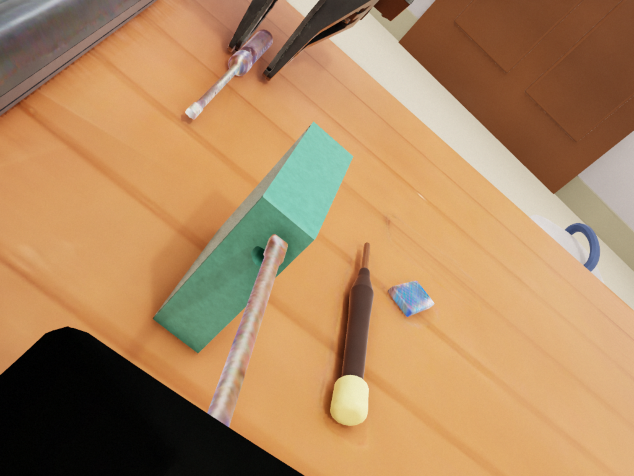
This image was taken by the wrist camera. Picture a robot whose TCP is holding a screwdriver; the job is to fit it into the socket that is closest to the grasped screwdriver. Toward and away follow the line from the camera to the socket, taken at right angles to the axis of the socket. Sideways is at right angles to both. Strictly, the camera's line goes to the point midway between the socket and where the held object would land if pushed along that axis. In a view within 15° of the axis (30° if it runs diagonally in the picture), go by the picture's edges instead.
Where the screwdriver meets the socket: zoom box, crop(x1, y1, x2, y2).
crop(220, 160, 370, 310)
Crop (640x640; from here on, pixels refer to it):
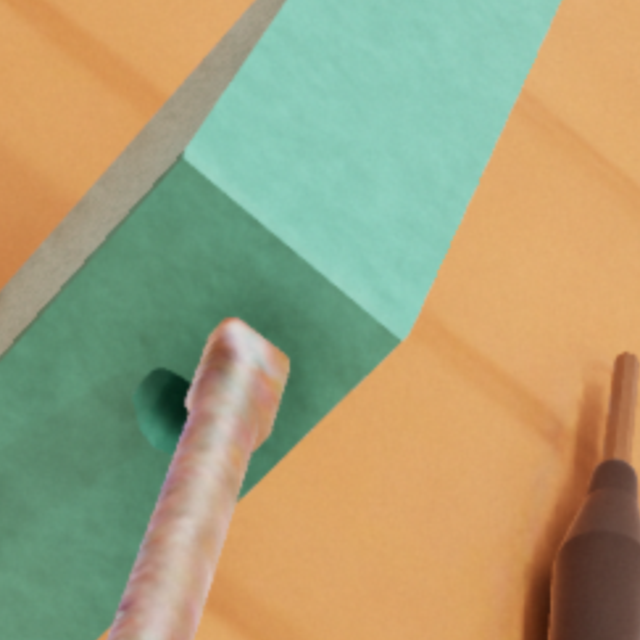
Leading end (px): [251, 348]
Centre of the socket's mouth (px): [179, 419]
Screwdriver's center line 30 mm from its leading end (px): [167, 596]
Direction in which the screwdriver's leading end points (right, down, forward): [0.09, -0.42, 0.90]
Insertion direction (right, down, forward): [0.22, -0.49, 0.84]
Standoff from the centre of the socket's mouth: 3.7 mm
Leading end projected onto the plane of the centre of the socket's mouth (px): [267, 318]
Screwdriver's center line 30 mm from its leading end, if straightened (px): [92, 634]
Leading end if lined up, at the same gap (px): [162, 449]
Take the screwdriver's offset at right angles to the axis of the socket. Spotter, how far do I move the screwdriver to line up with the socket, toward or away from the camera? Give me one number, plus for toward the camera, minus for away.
-10.2 mm
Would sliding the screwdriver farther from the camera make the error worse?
No
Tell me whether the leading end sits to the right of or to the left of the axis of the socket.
Right
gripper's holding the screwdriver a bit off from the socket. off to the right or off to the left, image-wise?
to the right
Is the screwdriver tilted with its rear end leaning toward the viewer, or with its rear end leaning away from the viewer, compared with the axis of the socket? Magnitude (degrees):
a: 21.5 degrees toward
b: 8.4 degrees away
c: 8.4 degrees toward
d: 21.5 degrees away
c
